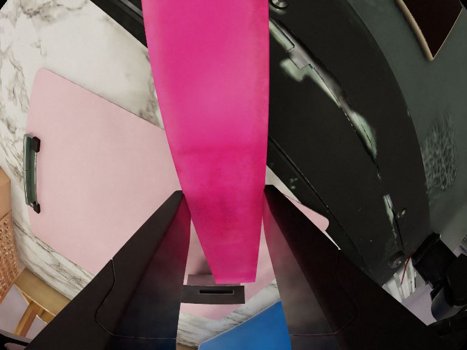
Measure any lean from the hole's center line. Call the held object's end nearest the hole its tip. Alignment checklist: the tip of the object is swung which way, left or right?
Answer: right
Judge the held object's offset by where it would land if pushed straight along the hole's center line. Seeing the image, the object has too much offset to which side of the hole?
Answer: The right
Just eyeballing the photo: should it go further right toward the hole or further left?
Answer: It should go further left.
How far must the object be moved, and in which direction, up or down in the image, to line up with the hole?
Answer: 8 mm down
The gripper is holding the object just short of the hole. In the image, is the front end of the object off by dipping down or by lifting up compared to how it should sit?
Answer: down
